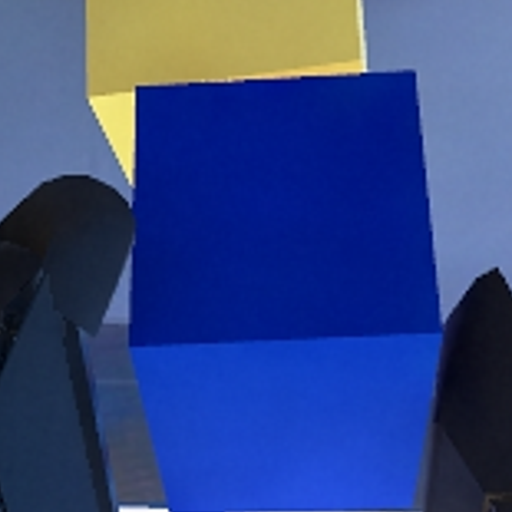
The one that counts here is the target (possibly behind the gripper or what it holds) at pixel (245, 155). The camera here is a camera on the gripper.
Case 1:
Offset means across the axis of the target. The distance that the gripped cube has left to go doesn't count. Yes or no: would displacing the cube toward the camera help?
Yes

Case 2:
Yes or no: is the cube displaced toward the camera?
No

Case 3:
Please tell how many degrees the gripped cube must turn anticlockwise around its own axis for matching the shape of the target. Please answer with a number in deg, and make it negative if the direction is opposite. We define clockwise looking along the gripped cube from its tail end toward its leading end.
7

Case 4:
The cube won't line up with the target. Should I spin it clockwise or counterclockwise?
Spin it 7° counterclockwise.

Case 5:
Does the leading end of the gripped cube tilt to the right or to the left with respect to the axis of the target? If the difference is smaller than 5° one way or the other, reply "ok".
ok

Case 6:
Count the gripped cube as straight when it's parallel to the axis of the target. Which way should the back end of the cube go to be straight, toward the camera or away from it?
Away from the camera, by 10°.

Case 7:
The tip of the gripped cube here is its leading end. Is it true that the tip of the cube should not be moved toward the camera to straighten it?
No

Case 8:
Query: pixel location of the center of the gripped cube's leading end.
(278, 197)

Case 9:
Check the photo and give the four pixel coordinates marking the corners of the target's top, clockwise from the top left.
(86, 97), (363, 60), (379, 203), (151, 230)

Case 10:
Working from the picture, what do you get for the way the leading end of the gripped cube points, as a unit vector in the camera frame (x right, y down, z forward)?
[-0.01, -0.90, 0.43]

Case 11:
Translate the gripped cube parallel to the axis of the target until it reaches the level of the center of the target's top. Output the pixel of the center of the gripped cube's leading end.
(277, 162)
